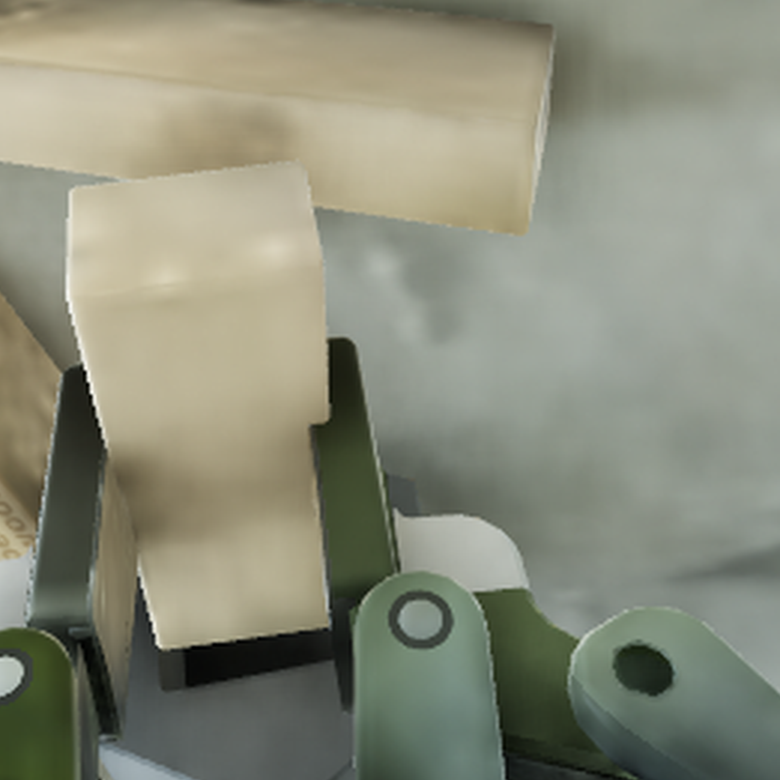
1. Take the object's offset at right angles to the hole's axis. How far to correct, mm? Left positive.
-1.8 mm
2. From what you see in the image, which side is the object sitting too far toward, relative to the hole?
The left
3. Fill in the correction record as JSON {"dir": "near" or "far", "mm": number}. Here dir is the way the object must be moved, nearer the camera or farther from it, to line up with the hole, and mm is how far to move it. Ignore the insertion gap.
{"dir": "near", "mm": 1.6}
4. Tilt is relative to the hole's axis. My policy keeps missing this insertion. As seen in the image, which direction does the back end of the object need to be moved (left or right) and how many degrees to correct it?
Left, 4.0 degrees
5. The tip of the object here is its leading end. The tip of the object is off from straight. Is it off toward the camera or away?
away
